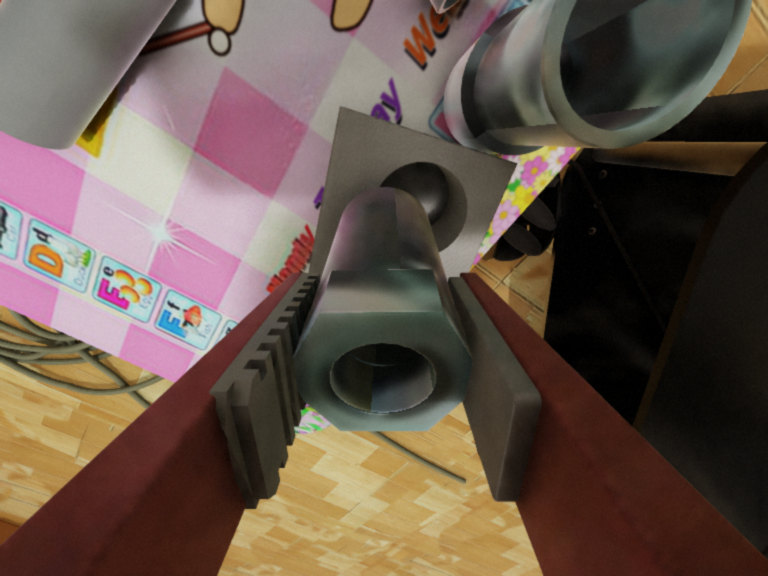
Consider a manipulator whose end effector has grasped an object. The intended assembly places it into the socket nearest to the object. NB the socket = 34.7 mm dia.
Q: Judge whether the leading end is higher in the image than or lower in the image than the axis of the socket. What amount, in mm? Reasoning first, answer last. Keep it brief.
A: Leading end at [384, 232], socket at [419, 213]
Gap along the axis ≈ 7.3 mm
Pushed straight in, it lands at [384, 227]
Its miss has a component of 14.4 px down in the image
Scale that way ≈ 2.68 px/mm
Offset = 14.4 / 2.68 = 5.4 mm
Final answer: lower, 5.4 mm

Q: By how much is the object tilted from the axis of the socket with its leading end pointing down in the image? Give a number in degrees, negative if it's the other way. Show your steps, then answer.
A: Leading end at [384, 232]
50 mm back along its center line: [383, 328]
If it were straight, that would be at [382, 299]
The difference has a component of 29.9 px down in the image
At about 4.06 px/mm, that's 29.9 / 4.06 = 7.4 mm
Its rear end leans asin(7.4 / 50) = 9° that way, so its leading end points up in the image
Final answer: -9
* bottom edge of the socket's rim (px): [417, 257]
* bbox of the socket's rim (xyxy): [372, 162, 467, 257]
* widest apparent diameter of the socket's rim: 98 px
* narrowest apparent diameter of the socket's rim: 92 px
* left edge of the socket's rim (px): [372, 212]
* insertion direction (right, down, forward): [0.01, -0.44, 0.90]
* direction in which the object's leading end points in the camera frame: [0.01, -0.57, 0.82]
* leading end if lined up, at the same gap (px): [421, 217]
